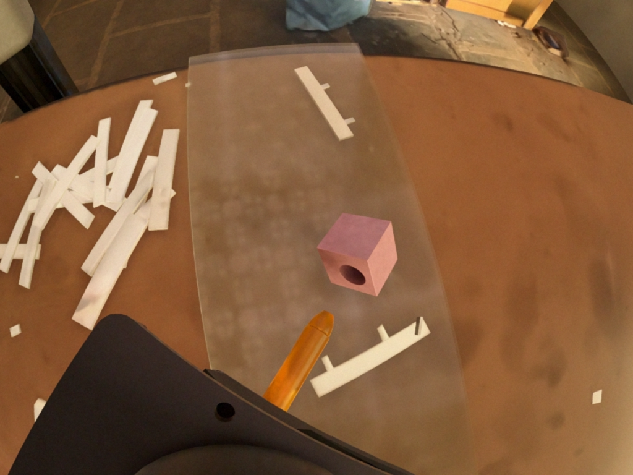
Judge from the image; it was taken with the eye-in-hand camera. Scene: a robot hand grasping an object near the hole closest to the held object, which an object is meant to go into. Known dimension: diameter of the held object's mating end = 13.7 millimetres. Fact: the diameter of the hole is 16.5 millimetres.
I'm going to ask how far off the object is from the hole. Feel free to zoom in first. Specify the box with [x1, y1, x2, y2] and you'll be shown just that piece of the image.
[250, 250, 410, 410]
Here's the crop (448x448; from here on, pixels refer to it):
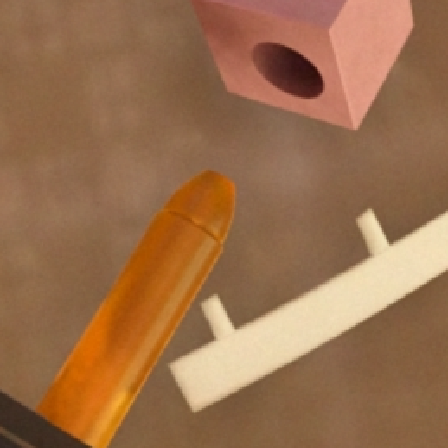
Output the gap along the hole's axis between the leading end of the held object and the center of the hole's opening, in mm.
27.1 mm
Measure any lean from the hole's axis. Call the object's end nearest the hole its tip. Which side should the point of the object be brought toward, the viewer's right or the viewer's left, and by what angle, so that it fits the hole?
The viewer's right, 3°
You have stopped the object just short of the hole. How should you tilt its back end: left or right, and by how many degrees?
Left, 3°
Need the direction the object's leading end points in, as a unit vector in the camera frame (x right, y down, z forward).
[0.49, -0.75, 0.45]
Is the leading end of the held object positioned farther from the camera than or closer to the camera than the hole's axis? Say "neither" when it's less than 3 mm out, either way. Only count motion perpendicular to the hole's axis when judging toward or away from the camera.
neither
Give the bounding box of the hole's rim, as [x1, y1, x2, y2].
[251, 42, 324, 98]
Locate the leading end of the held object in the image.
[219, 178]
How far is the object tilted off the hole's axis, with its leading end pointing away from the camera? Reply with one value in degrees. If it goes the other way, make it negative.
-5
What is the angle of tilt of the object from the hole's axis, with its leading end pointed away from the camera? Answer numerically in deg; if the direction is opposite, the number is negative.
-5
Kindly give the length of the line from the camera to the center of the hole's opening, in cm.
18.0 cm
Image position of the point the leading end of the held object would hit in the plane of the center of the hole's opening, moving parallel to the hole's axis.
[289, 71]
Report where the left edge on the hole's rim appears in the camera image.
[252, 48]
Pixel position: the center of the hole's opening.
[287, 70]
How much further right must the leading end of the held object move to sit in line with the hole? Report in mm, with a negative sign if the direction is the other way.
-0.4
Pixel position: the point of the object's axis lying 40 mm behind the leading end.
[109, 365]
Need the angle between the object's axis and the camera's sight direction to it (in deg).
74°
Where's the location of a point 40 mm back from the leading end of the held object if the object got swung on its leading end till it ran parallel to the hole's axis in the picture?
[99, 357]
